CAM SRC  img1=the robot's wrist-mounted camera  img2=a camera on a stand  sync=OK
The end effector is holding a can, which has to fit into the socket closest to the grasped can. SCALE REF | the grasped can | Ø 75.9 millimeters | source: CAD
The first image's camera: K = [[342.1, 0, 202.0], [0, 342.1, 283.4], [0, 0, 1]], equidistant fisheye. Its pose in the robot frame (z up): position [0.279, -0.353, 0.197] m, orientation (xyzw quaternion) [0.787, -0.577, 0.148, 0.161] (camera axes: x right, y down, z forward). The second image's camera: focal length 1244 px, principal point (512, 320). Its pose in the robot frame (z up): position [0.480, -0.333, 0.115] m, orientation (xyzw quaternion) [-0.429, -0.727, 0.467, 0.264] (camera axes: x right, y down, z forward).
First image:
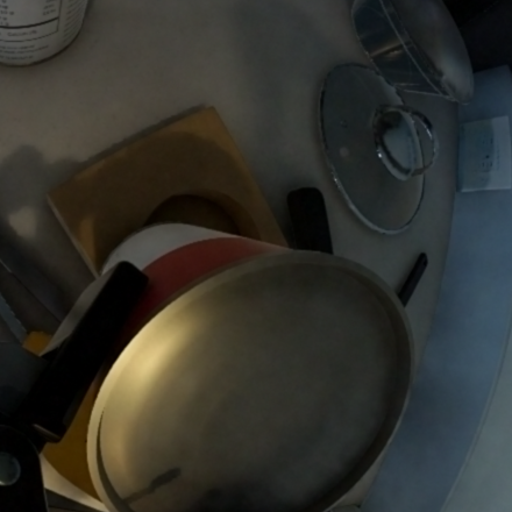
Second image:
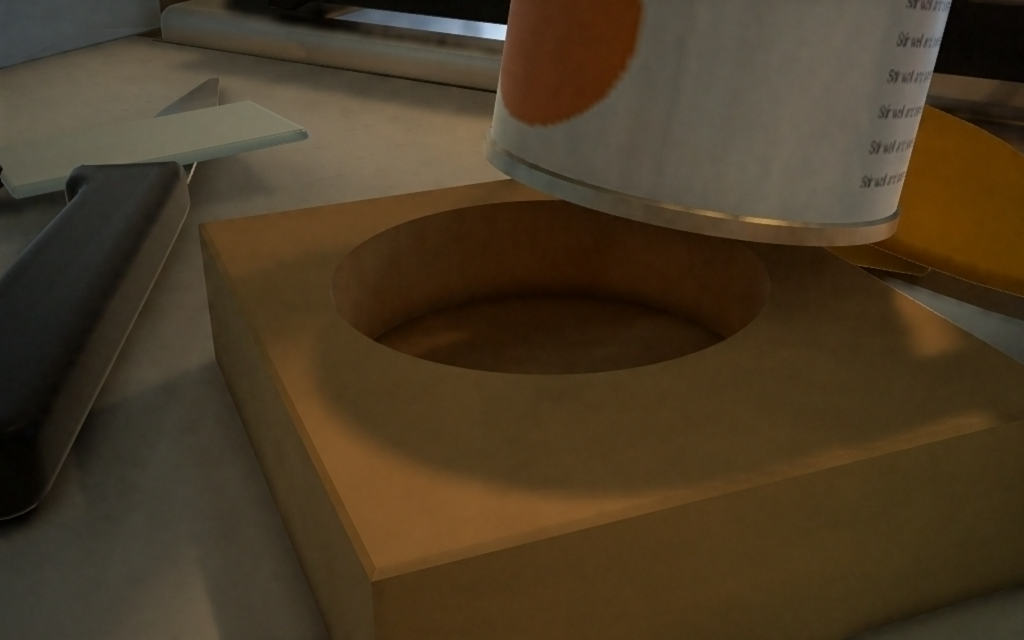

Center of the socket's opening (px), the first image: (204, 258)
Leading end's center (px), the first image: (173, 299)
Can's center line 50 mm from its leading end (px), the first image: (200, 335)
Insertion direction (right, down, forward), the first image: [-0.42, -0.08, 0.90]
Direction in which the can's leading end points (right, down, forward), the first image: [-0.27, -0.22, 0.94]
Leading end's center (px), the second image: (687, 182)
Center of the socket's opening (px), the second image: (548, 273)
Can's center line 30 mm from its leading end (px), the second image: (721, 16)
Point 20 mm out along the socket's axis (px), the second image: (548, 165)
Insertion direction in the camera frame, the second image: [0.02, 0.90, 0.43]
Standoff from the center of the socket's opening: 11.6 mm
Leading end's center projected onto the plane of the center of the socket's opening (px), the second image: (684, 240)
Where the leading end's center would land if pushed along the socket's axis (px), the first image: (165, 296)
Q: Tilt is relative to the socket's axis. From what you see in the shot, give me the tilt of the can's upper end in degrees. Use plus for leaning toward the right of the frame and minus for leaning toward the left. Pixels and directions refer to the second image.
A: 9°
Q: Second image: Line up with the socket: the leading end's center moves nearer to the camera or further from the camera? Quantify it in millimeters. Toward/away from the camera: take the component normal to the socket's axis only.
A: Nearer, 17.0 mm
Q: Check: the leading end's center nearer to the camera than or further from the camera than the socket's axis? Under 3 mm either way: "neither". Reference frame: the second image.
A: Further
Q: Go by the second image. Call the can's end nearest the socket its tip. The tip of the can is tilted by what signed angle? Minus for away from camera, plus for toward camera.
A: +7°
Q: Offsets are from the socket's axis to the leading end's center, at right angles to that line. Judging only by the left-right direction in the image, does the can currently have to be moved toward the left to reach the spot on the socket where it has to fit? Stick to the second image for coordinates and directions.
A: Yes
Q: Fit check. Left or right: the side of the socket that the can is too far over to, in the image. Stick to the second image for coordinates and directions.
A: Right
